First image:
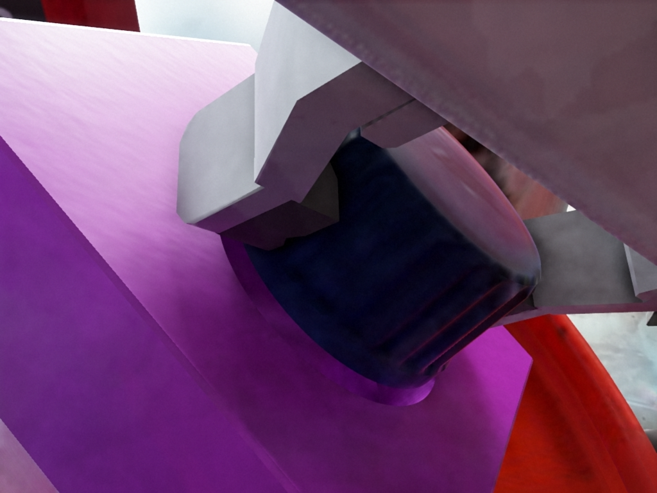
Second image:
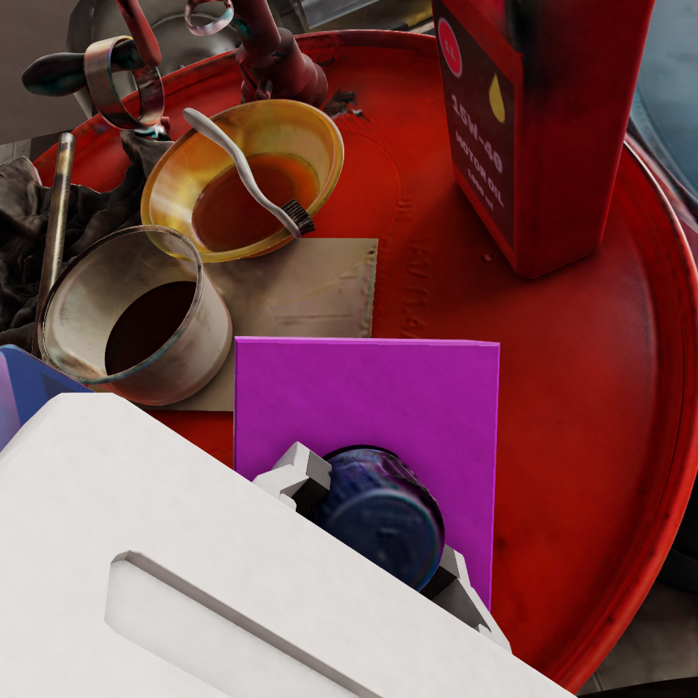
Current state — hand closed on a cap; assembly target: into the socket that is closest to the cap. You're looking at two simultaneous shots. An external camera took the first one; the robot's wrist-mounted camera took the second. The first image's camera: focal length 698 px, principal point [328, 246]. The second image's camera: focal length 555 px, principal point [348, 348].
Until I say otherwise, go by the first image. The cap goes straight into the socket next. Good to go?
Yes. It's lined up and straight, so push it straight in.
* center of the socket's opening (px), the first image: [334, 281]
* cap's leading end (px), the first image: [342, 271]
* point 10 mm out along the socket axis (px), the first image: [372, 246]
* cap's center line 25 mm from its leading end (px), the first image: [445, 178]
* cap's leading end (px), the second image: [361, 514]
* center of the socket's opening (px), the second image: [358, 513]
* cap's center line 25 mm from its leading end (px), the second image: [379, 542]
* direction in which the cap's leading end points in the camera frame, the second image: [-0.21, -0.07, 0.97]
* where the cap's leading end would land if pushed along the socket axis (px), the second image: [359, 512]
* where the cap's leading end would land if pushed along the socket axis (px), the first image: [334, 279]
